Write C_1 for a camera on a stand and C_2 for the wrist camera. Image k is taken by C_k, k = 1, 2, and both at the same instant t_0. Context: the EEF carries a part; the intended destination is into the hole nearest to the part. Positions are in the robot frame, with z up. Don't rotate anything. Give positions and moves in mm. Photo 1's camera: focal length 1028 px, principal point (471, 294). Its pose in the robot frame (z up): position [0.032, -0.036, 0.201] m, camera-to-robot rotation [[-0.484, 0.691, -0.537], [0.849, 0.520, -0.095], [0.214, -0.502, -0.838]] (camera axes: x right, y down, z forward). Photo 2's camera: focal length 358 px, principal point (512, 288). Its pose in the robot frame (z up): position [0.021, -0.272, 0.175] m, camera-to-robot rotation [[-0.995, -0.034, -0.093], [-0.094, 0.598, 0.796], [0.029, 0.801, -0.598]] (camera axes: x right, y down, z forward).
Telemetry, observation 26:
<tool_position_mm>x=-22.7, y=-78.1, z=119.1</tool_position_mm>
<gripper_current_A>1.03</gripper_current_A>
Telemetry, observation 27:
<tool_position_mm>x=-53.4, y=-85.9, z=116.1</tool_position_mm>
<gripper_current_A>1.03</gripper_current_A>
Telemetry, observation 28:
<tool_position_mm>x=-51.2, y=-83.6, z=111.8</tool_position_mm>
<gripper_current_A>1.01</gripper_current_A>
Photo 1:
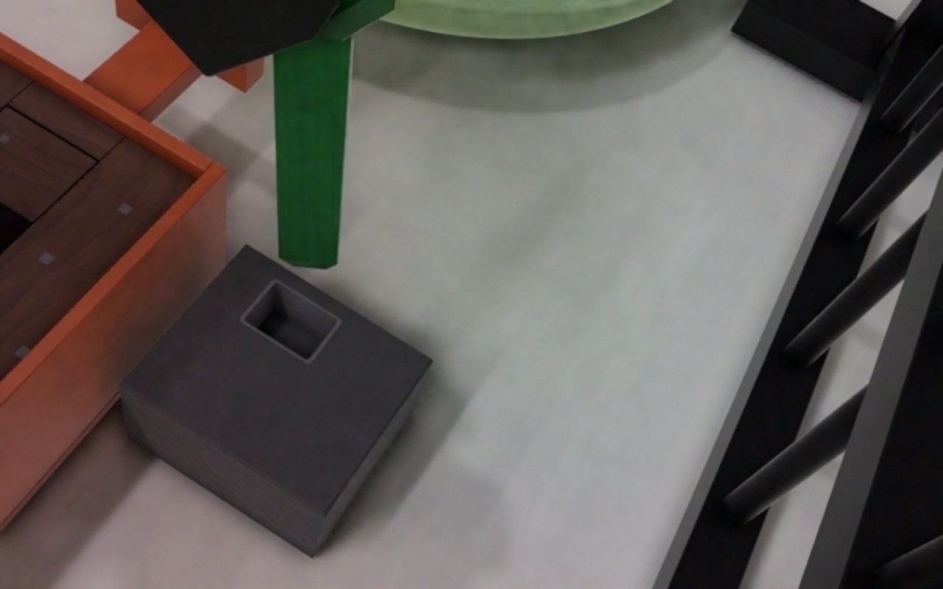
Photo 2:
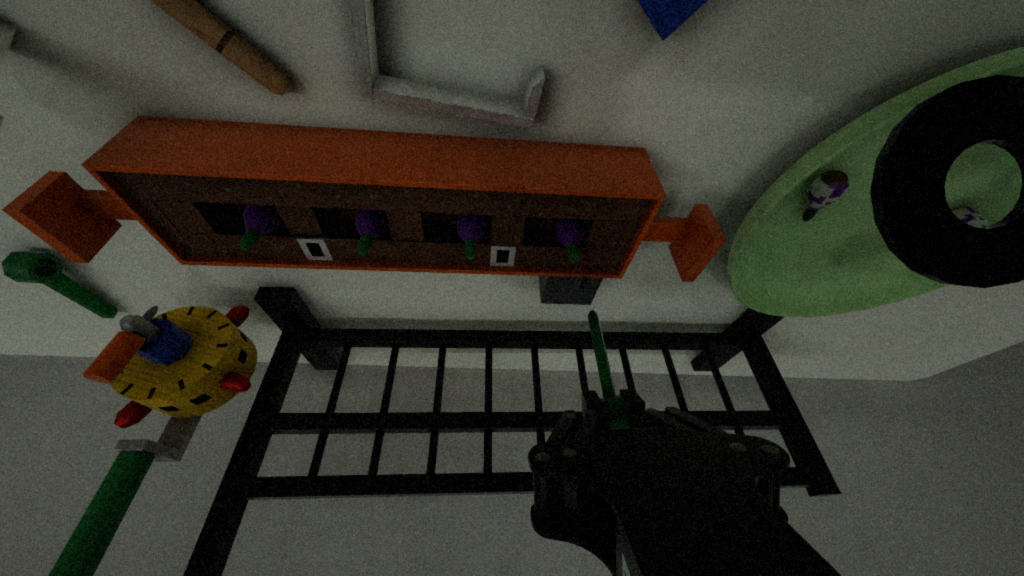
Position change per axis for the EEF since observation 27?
x=2.2, y=2.3, z=-4.3

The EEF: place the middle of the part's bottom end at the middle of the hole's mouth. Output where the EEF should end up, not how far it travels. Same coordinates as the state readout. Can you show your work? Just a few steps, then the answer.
Now at x=-51.2, y=-83.6, z=111.8
Move by x=0.0, y=-2.1, z=-22.8
x: -51.2 + 0.0 = -51.2
y: -83.6 - 2.1 = -85.7
z: 111.8 - 22.8 = 89.0
Final answer: x=-51.2, y=-85.7, z=89.0

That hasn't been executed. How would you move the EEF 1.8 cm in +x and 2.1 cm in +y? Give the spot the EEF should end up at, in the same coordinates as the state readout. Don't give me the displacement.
x=-33.2, y=-62.6, z=111.8
